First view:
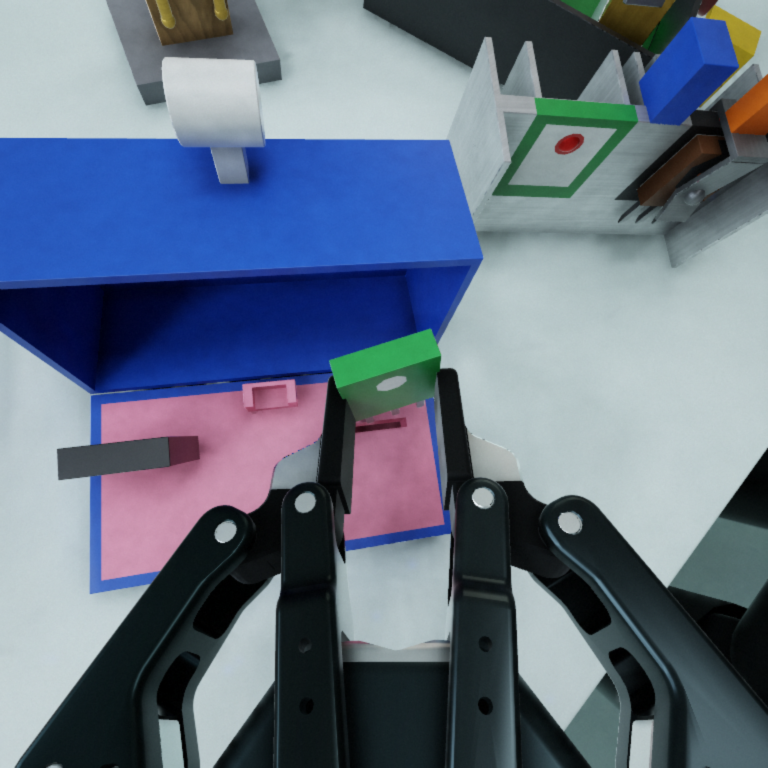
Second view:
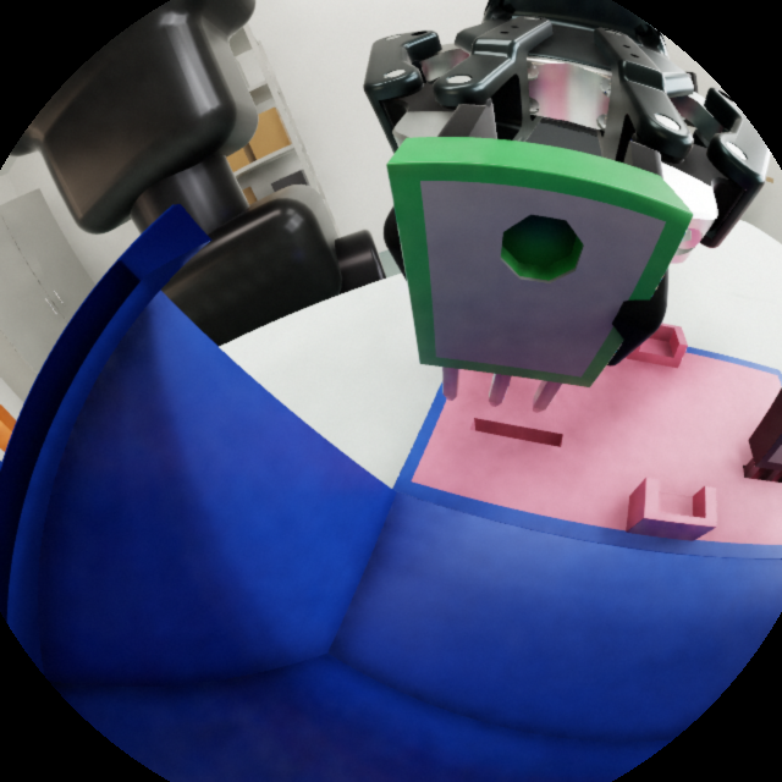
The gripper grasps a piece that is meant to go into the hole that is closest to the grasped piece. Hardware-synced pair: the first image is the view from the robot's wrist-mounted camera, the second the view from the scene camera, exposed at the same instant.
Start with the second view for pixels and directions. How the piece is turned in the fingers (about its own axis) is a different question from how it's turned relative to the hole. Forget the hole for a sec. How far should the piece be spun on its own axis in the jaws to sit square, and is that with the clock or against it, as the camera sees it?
16 degrees with the clock

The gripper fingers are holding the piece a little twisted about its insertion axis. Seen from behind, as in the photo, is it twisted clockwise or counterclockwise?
Counterclockwise

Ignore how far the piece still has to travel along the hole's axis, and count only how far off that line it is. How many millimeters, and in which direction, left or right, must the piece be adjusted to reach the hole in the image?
6 mm, right

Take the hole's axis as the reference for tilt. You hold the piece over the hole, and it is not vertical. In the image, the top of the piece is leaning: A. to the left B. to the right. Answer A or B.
B

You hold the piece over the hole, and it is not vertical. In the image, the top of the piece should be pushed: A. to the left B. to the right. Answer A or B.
A

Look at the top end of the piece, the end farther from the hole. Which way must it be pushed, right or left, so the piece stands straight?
Left

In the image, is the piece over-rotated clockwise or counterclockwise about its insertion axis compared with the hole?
counterclockwise

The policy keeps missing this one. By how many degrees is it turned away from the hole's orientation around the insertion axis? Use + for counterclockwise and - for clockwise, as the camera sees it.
9°

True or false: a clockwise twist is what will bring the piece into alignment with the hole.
True

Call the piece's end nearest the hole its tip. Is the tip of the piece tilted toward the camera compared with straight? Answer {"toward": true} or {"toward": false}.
{"toward": false}

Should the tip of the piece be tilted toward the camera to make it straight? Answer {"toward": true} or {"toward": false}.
{"toward": true}

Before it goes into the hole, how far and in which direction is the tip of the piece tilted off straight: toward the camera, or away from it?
12° away from the camera
